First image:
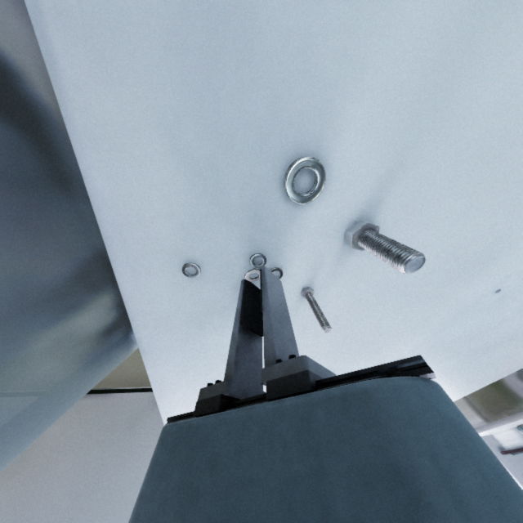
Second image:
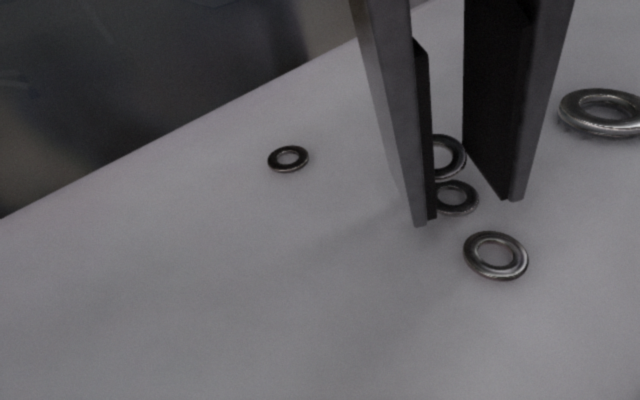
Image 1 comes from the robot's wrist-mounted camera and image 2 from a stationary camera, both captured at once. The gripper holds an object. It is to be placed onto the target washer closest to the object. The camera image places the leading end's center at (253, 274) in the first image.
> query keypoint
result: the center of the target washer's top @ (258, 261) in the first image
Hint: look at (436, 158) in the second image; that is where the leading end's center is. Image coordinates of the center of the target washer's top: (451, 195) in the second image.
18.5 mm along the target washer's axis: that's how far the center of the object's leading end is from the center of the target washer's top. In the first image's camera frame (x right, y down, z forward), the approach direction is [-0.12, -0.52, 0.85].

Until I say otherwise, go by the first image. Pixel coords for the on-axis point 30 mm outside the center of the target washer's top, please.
(261, 277)
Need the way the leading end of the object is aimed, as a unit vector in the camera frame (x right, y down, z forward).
[-0.18, -0.74, 0.65]
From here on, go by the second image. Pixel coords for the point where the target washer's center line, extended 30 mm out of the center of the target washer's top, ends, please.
(463, 127)
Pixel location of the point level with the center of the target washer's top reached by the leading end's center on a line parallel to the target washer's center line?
(431, 197)
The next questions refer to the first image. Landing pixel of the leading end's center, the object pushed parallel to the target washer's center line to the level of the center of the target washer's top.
(252, 265)
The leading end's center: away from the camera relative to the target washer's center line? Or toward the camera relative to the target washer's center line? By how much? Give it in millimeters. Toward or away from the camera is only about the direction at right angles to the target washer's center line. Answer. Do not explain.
Away, 4 mm
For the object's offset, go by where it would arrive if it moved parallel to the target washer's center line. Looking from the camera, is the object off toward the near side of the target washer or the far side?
Far side
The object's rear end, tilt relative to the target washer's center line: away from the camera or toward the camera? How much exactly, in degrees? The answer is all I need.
Away, 18°
